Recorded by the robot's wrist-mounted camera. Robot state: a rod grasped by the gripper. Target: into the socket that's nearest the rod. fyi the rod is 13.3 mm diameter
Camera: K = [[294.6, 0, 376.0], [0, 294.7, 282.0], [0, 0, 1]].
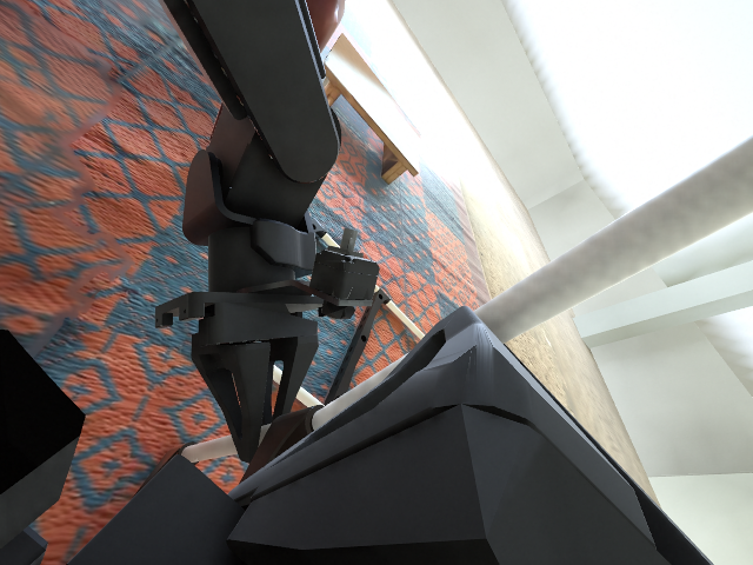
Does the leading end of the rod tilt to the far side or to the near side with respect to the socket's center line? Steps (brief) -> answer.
If it were straight, the rod would be seen about 39° from end-on
It's seen about 33° from end-on
Its back end leans 39 - 33 = 6° to the near side, so its leading end points to the far side
Answer: Far side
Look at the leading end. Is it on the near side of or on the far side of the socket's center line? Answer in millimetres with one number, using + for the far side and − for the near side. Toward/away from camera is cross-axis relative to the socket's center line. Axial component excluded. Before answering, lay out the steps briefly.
Leading end at [323, 422], socket at [320, 423]
Gap along the axis ≈ 2.8 mm
Pushed straight in, it lands at [320, 423]
Its miss has a component of 0.2 px to the near side
Scale that way ≈ 1.53 px/mm
Offset = 0.2 / 1.53 = 0.1 mm
Answer: -0.1
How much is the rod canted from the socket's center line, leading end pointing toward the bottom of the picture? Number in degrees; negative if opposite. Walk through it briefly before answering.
Leading end at [323, 422]
50 mm back along its center line: [381, 388]
If it were straight, that would be at [395, 405]
The difference has a component of 18.9 px toward the top of the picture
At about 2.47 px/mm, that's 18.9 / 2.47 = 7.7 mm
Its back end leans asin(7.7 / 50) = 9° that way, so its leading end points toward the bottom of the picture
Answer: 9
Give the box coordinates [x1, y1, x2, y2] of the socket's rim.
[309, 410, 330, 438]
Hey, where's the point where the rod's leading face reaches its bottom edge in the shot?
[326, 436]
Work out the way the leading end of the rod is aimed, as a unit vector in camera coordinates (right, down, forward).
[-0.61, 0.56, 0.56]
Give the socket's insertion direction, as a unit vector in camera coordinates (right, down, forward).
[-0.73, 0.41, 0.55]
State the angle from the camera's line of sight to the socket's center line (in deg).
38
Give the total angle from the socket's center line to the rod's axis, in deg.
11
